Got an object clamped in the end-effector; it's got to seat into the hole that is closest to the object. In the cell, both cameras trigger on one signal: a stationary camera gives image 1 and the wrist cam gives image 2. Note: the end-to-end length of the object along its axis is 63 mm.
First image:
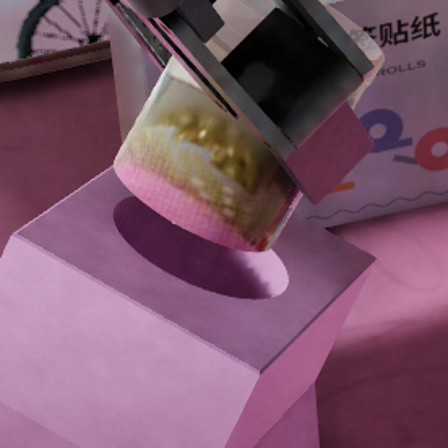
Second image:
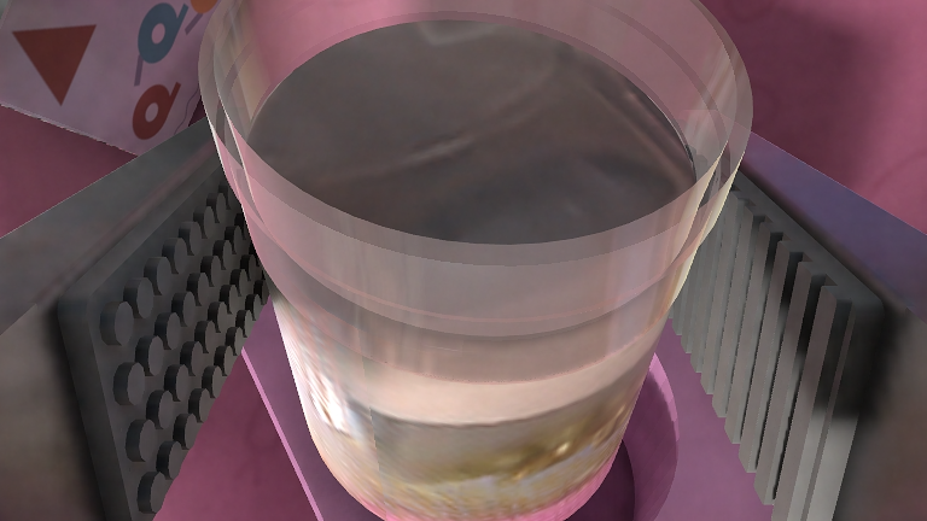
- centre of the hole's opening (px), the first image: [201, 246]
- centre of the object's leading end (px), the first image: [192, 205]
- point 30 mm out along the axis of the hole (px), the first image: [245, 154]
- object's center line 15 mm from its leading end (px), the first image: [218, 160]
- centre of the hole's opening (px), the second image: [517, 400]
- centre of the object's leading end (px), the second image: [461, 378]
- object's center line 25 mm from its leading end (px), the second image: [464, 282]
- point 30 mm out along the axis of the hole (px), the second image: [534, 311]
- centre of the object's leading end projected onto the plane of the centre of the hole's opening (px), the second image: [460, 397]
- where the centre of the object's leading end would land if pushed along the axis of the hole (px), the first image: [181, 227]
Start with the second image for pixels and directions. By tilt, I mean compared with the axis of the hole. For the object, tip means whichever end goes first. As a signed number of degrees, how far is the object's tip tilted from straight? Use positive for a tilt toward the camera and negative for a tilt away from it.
+6.3°
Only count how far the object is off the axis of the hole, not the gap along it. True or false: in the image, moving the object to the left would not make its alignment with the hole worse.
False
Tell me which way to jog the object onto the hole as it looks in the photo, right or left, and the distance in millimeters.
Right, 9.6 millimeters
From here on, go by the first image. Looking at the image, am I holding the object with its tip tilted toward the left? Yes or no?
Yes
